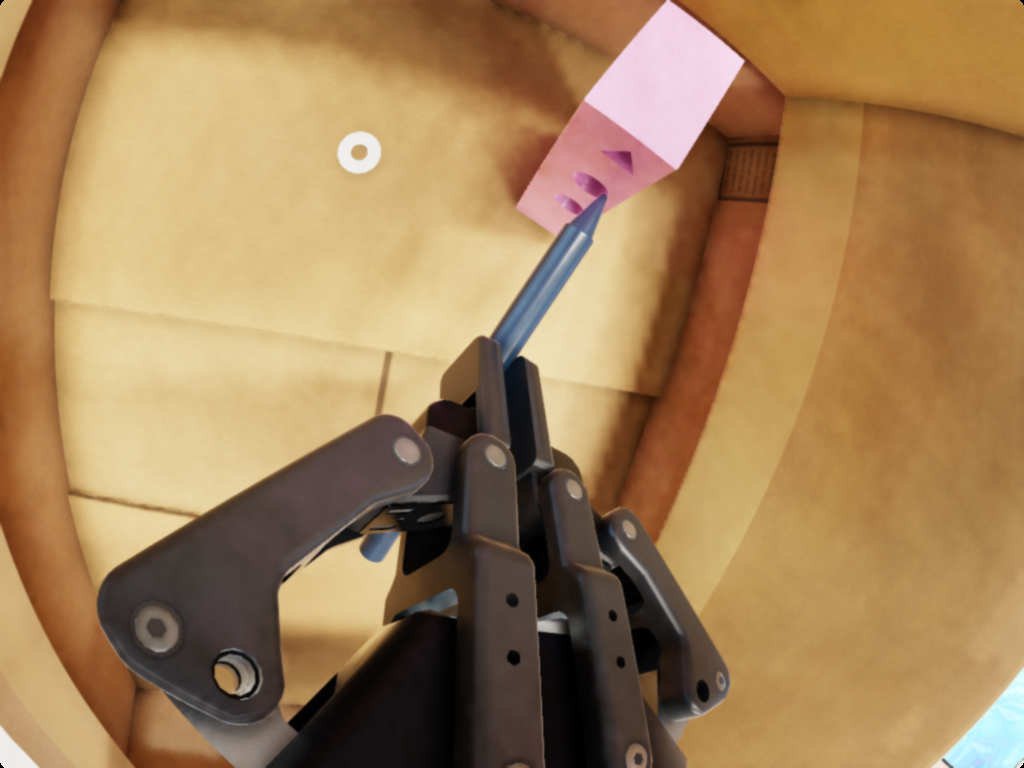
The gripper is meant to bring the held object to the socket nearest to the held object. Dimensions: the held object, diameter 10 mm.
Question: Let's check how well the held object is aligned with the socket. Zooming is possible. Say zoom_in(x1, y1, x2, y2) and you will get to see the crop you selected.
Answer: zoom_in(540, 110, 720, 290)
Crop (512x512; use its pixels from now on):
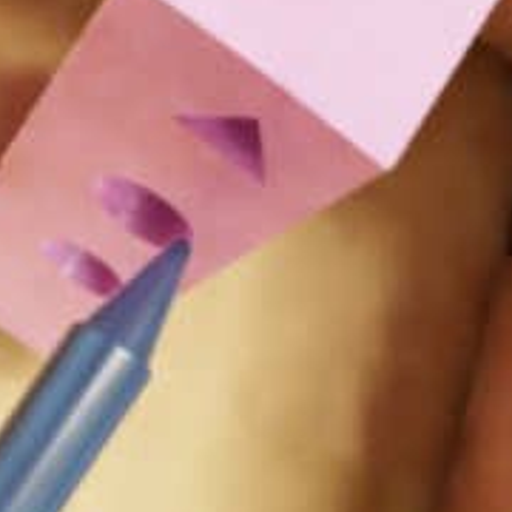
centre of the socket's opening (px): (144, 215)
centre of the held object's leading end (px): (185, 240)
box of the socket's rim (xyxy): [94, 177, 195, 252]
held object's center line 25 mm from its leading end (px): (54, 434)
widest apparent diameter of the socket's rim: 118 px
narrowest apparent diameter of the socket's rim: 46 px
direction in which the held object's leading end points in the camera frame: [0.55, -0.82, -0.17]
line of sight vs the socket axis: 66°
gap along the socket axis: 2 mm
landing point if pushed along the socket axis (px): (197, 223)
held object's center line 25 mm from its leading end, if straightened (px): (57, 431)
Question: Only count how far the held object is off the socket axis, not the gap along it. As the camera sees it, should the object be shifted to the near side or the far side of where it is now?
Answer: the far side
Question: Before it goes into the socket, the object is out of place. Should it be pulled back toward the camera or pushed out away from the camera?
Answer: Pushed out
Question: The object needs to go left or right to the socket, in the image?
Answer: Left
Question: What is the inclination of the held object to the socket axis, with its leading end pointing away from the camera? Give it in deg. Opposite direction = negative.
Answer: -6
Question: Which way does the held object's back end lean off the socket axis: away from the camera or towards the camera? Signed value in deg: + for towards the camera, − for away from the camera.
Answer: -6
